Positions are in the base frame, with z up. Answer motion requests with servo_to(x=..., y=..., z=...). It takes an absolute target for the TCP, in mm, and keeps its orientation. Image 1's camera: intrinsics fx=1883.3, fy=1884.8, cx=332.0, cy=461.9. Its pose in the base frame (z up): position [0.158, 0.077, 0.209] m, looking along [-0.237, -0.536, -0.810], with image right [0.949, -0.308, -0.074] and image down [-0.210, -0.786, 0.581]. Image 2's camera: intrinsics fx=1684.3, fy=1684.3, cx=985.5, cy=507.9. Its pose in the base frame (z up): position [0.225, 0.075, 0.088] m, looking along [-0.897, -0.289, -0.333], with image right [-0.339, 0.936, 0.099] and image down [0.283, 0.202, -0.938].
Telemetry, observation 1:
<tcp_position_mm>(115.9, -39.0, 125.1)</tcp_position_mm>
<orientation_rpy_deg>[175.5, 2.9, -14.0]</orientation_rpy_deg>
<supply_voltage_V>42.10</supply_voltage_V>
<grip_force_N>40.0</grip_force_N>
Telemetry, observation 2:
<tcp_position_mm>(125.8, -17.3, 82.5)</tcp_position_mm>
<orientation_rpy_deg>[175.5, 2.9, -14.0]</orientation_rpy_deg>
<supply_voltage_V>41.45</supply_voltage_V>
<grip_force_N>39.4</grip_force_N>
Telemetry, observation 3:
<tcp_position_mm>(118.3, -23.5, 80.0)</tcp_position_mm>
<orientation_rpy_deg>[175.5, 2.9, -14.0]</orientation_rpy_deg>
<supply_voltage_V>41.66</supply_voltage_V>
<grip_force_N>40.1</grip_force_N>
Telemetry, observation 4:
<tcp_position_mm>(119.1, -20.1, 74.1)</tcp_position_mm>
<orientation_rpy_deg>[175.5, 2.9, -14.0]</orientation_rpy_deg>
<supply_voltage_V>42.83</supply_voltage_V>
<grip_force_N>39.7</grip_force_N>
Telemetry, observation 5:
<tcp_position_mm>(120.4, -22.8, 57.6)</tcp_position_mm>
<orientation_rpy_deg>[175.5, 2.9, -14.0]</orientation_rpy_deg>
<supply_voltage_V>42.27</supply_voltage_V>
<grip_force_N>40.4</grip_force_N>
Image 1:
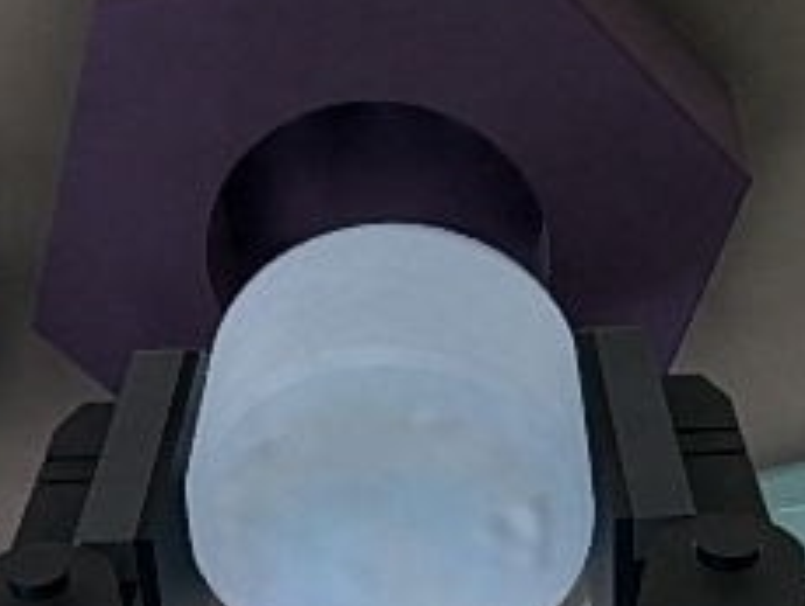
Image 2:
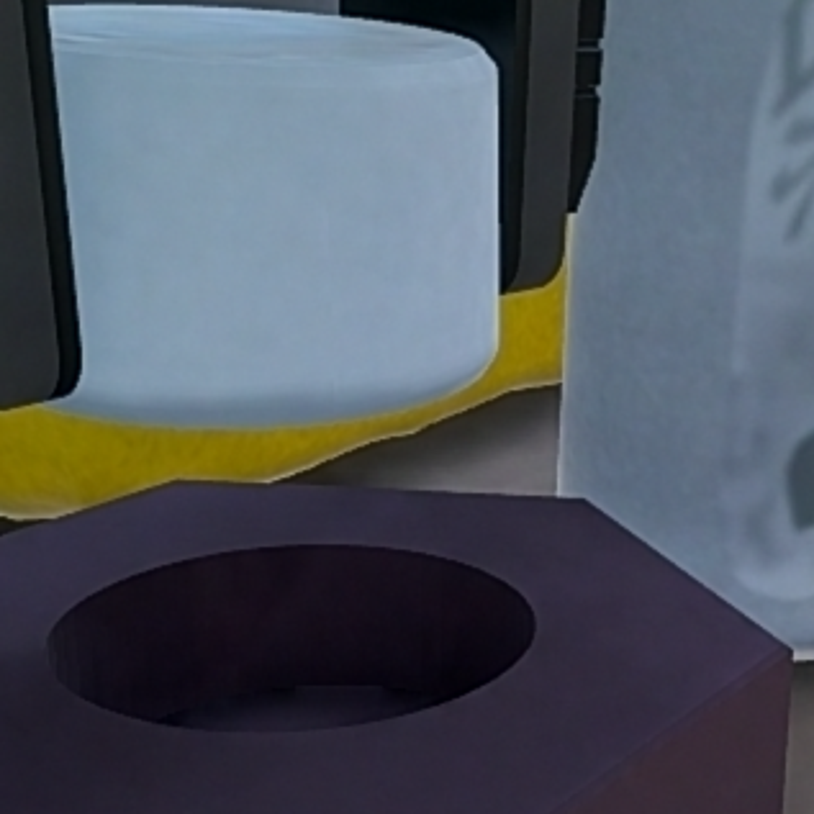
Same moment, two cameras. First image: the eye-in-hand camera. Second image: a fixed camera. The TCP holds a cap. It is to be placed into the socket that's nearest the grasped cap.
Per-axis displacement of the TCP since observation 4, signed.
(1.3, -2.7, -16.5)
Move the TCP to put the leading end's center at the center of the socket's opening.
servo_to(x=117.4, y=-21.6, z=33.3)
